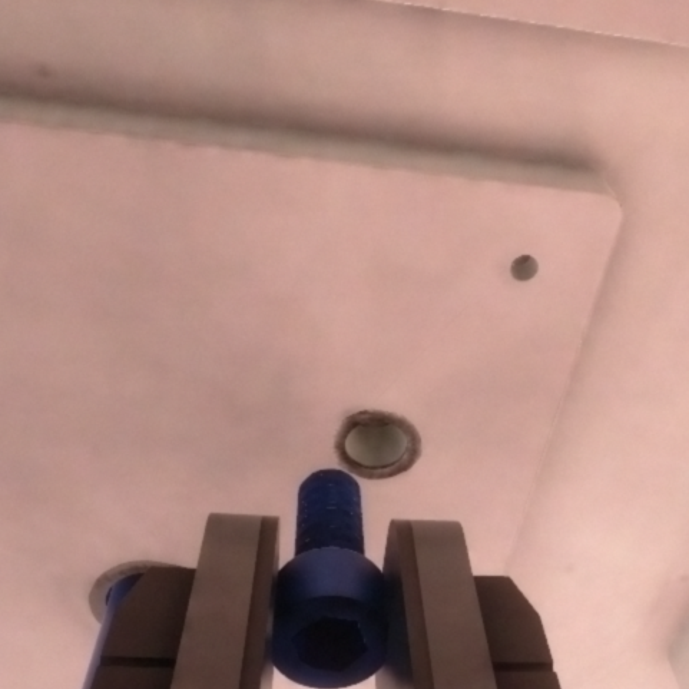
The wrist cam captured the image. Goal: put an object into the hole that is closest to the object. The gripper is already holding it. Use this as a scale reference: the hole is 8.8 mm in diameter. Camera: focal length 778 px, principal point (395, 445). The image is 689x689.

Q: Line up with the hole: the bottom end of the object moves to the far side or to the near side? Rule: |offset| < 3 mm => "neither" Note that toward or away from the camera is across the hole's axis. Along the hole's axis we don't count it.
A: neither
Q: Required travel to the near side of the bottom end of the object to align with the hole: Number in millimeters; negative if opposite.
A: 0
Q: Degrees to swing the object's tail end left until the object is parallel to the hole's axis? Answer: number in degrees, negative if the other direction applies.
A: 1
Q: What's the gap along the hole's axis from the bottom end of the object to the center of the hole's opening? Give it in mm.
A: 10 mm
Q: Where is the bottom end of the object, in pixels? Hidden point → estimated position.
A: (329, 493)
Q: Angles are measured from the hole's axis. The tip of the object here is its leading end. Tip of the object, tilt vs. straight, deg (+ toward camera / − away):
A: -10°
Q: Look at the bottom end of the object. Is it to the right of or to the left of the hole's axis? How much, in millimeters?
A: left, 6 mm
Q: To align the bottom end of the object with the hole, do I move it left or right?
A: right
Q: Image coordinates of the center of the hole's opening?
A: (376, 446)
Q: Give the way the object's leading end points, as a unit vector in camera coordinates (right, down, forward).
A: [-0.08, -0.48, 0.87]
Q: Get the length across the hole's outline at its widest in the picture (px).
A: 62 px
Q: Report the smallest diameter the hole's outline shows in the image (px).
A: 48 px
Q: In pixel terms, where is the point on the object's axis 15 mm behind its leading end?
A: (329, 564)
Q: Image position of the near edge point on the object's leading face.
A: (328, 466)
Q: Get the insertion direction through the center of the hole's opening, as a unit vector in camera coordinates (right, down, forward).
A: [-0.05, -0.63, 0.77]
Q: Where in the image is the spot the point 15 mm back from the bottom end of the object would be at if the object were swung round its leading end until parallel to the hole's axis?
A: (327, 581)
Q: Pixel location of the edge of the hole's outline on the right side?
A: (407, 445)
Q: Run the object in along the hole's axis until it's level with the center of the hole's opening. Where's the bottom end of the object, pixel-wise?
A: (330, 444)
